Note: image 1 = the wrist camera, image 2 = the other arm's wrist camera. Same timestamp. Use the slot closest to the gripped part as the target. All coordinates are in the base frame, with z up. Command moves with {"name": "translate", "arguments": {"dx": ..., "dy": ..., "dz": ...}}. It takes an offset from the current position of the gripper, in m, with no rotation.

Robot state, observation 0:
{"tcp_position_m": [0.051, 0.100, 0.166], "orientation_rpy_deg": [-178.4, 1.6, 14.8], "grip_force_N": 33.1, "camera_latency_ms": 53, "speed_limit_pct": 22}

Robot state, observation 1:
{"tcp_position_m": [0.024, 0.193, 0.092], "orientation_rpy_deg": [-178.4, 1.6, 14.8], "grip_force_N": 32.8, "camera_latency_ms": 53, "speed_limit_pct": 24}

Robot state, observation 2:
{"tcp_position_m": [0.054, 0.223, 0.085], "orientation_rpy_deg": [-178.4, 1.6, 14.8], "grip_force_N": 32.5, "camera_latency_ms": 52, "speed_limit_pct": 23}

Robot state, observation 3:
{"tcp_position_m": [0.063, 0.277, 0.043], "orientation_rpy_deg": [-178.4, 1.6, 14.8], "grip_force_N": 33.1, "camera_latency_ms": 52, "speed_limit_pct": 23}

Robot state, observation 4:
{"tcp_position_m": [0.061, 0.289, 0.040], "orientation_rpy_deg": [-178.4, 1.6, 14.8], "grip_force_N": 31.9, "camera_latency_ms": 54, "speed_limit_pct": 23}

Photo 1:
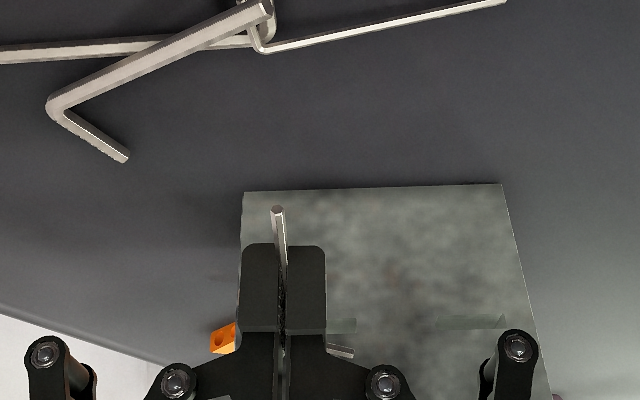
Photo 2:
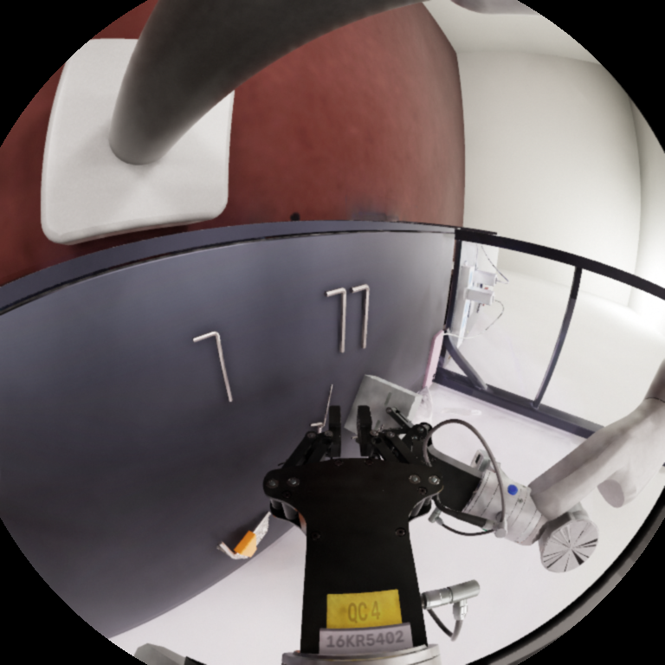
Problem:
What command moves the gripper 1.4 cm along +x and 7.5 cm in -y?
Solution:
{"name": "translate", "arguments": {"dx": 0.014, "dy": -0.075, "dz": 0.000}}
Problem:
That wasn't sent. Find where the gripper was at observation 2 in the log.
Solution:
[0.054, 0.223, 0.085]
